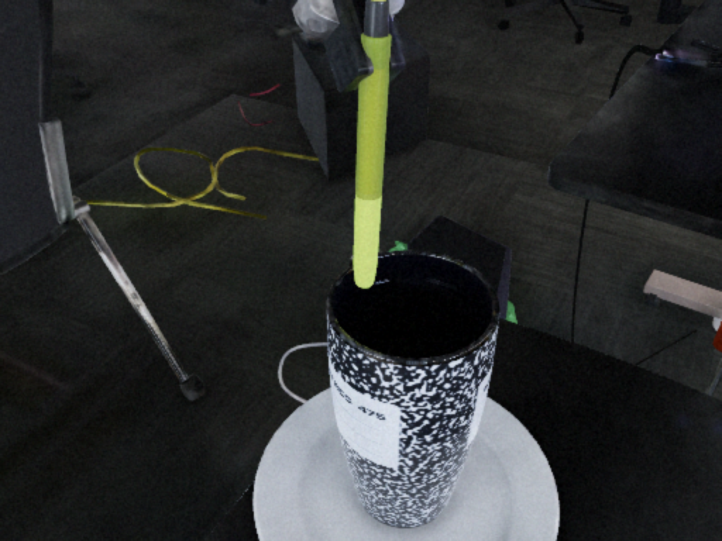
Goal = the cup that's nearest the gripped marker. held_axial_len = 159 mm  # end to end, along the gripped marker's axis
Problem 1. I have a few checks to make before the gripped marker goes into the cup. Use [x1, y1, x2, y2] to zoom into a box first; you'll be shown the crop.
[210, 100, 610, 500]
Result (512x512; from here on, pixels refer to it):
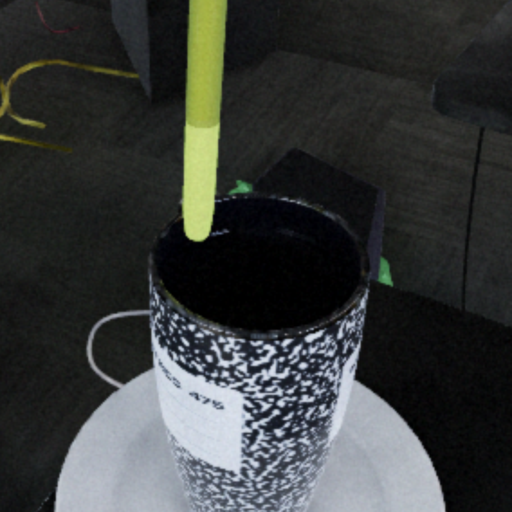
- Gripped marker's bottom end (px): [197, 235]
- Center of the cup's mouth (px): [258, 256]
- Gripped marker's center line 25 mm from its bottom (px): [199, 181]
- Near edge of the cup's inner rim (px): [260, 329]
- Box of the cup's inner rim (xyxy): [156, 195, 362, 328]
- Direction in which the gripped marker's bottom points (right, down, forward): [-0.04, 0.83, 0.55]
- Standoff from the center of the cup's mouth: 3 mm
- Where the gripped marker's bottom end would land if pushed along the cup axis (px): [197, 241]
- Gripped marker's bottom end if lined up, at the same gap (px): [259, 250]
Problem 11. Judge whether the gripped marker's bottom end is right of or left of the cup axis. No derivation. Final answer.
Left
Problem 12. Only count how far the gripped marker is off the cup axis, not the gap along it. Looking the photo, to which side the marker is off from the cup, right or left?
Left
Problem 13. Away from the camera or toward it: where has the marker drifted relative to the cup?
Away from it
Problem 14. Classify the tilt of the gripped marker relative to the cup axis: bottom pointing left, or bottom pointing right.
Left
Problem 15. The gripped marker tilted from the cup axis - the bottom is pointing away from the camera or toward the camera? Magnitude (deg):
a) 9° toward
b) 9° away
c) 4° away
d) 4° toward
d
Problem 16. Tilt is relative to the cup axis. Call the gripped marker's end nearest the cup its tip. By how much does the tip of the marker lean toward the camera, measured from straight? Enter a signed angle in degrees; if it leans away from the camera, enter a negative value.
4°
